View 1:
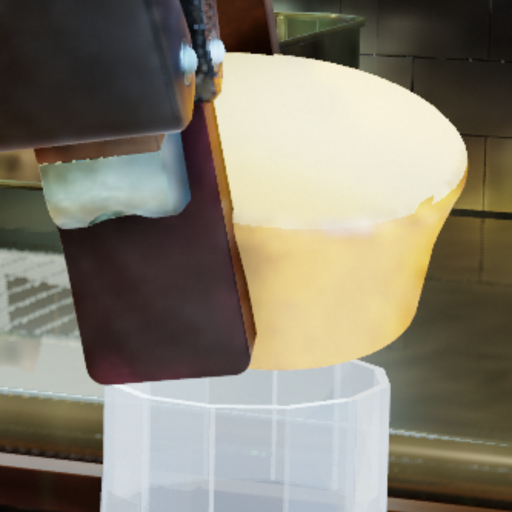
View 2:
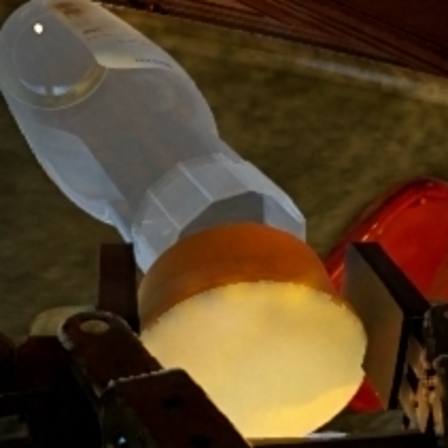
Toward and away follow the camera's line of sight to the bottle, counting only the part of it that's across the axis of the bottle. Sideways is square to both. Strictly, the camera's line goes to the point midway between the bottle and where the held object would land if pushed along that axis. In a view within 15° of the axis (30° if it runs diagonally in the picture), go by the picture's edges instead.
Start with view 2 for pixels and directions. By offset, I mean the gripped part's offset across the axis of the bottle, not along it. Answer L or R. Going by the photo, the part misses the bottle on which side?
L
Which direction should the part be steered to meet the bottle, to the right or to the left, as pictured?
It should be steered to the right.
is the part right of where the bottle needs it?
no
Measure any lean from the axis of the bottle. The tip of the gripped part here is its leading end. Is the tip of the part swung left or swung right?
It's swung right.
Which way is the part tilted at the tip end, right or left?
Right
